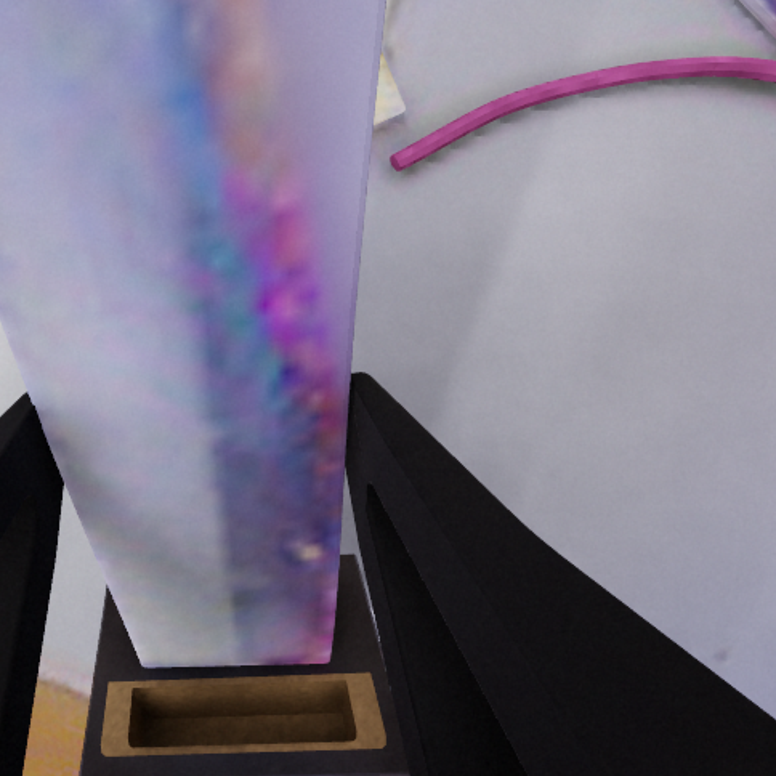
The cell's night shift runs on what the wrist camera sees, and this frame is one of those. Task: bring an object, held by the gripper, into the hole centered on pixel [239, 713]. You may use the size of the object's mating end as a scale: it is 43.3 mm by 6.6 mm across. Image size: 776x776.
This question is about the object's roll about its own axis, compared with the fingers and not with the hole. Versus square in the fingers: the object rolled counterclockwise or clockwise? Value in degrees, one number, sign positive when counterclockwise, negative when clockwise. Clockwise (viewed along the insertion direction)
0
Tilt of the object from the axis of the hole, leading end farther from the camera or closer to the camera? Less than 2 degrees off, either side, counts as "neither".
neither
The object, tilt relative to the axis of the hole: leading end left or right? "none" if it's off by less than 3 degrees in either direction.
none
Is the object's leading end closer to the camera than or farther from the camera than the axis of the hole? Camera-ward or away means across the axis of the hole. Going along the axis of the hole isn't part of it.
Farther
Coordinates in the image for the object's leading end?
[234, 650]
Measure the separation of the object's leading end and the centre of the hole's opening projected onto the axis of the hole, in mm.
1 mm
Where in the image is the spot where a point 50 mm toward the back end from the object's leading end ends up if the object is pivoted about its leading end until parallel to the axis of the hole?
[218, 517]
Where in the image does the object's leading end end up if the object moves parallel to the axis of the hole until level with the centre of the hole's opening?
[234, 653]
